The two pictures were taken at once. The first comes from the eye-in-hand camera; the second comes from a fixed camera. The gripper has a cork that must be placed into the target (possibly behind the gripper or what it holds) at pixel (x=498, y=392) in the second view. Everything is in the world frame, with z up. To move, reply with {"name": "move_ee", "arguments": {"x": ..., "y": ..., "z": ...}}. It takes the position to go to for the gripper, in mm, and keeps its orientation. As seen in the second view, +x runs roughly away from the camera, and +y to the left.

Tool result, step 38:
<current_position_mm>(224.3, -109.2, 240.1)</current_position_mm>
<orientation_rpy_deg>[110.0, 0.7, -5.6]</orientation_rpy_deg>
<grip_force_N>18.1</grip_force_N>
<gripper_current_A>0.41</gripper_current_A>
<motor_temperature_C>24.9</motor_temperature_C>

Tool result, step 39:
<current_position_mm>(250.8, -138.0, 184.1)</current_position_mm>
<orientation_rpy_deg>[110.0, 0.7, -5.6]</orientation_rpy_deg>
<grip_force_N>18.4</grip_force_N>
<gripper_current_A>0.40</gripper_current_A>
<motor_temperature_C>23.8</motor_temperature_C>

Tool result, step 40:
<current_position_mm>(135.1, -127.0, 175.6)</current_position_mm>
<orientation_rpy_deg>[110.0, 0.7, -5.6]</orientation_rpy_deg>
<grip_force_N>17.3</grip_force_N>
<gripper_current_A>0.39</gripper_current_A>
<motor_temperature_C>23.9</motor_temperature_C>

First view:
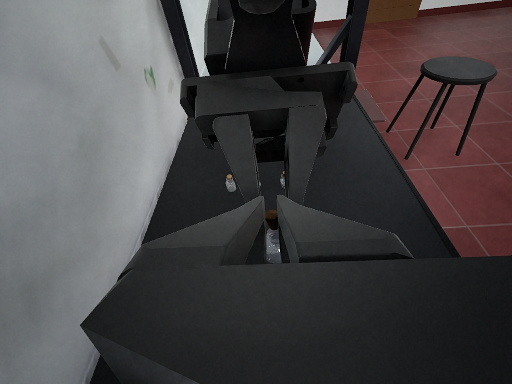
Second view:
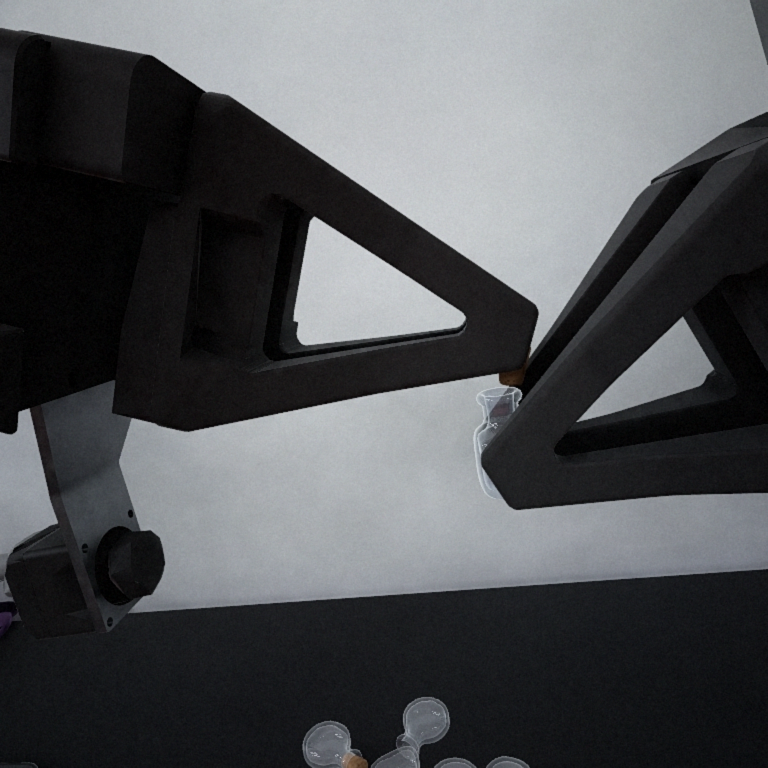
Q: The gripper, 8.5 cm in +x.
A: {"name": "move_ee", "arguments": {"x": 220.1, "y": -127.0, "z": 175.6}}
